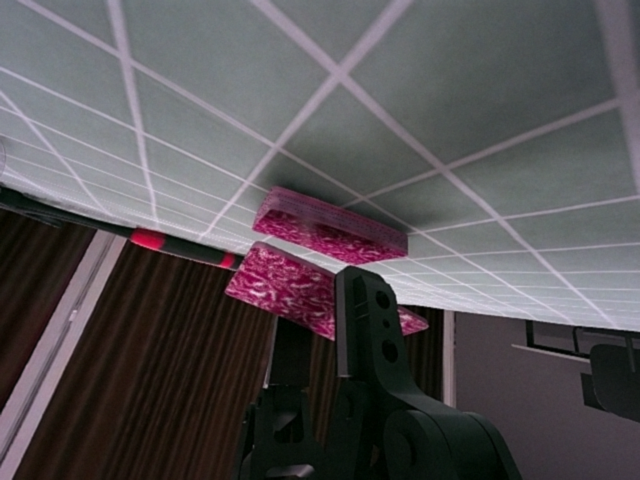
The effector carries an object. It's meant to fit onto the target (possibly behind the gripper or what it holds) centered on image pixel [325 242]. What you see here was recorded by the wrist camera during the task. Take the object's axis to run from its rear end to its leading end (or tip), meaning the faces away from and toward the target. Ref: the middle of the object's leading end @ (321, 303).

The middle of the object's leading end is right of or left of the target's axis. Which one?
Right
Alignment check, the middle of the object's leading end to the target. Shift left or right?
Left
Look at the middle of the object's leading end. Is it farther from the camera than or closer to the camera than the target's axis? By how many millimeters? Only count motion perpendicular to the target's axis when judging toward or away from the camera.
Unclear from this view: probably between 28.0 mm closer and 18.0 mm closer. I'd look again from closer, or from another side.
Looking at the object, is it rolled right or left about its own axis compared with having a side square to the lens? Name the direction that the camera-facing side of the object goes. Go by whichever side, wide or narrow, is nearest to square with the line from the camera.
Right
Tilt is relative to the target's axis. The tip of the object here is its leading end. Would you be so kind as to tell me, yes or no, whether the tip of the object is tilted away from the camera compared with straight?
Yes
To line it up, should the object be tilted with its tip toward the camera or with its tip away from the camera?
Tilt it 24° with its tip toward the camera.
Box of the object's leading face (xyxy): [229, 256, 427, 334]
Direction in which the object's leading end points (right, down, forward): [0.19, -0.73, 0.65]
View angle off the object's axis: 64°
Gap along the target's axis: 38.2 mm
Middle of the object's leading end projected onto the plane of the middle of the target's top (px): (334, 233)
